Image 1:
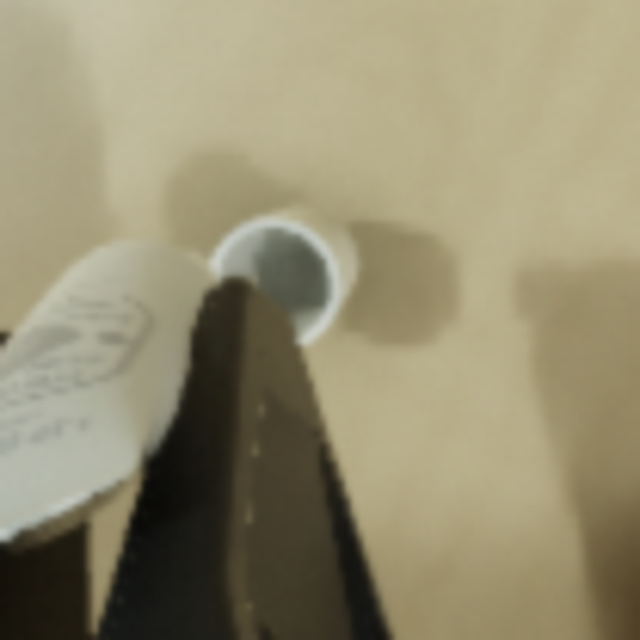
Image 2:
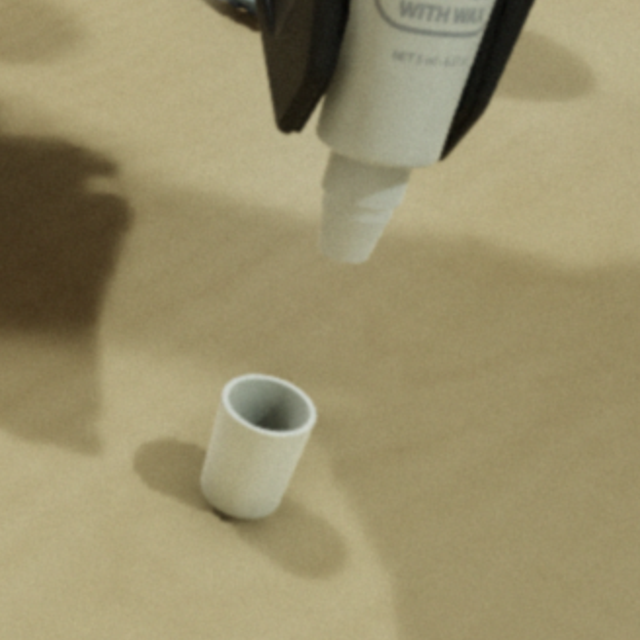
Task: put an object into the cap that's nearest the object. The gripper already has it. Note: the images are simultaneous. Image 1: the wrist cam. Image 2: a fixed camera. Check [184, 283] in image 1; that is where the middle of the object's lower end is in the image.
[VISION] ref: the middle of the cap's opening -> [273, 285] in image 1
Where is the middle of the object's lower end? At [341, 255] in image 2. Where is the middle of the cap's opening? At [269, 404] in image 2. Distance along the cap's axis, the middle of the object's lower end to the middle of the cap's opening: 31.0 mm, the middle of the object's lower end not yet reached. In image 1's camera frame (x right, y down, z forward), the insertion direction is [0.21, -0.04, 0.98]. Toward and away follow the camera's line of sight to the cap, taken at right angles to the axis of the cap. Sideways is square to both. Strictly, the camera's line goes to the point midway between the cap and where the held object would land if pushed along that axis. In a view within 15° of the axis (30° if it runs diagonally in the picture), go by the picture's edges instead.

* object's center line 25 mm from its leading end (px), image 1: [115, 362]
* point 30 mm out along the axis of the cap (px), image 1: [214, 333]
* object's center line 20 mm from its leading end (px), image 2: [385, 111]
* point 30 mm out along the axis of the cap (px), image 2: [323, 240]
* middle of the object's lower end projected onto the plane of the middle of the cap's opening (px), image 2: [282, 427]
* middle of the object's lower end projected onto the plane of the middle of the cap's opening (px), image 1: [250, 242]

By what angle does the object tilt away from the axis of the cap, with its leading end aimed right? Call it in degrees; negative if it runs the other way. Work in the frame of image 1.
-1

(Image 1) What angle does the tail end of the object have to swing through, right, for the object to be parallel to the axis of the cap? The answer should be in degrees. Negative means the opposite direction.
-1

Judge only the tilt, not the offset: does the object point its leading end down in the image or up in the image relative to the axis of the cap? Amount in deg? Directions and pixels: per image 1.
6 deg up

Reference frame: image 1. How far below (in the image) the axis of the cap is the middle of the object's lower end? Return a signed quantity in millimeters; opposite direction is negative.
-5
